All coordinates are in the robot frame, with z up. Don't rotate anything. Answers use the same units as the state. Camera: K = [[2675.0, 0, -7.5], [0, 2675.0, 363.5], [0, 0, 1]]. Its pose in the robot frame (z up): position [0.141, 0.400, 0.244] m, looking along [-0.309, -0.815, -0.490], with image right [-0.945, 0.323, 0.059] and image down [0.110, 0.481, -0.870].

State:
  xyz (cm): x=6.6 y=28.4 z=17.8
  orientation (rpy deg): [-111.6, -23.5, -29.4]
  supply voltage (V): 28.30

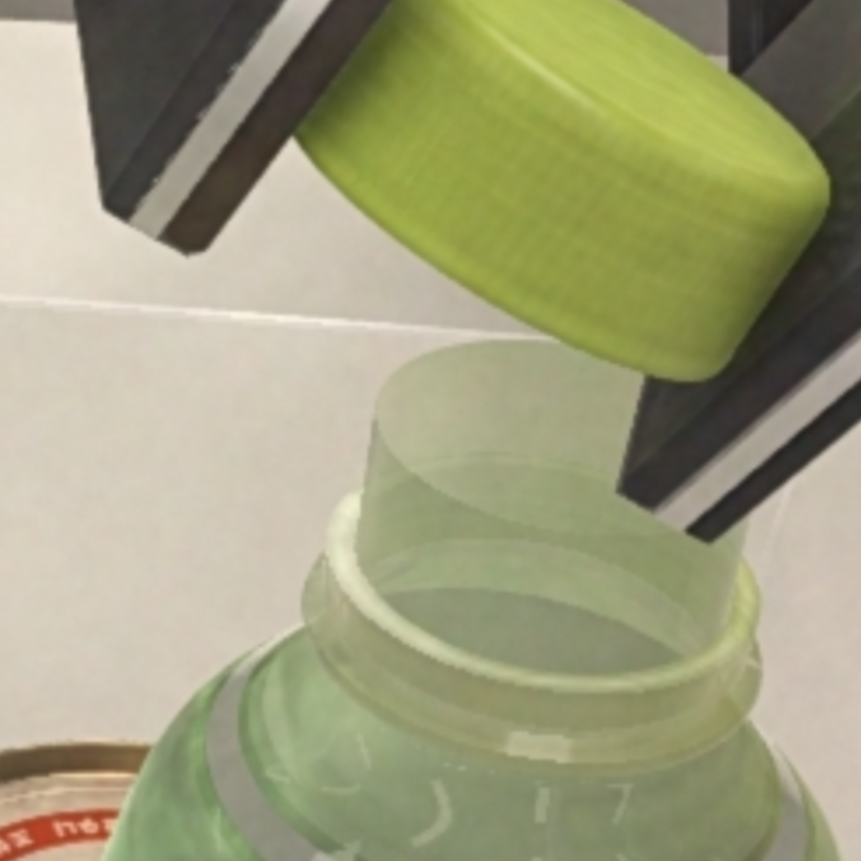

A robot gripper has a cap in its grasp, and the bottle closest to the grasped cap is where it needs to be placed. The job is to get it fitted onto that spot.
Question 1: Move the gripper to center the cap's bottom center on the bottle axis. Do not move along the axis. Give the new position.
x=5.3 y=27.5 z=17.8
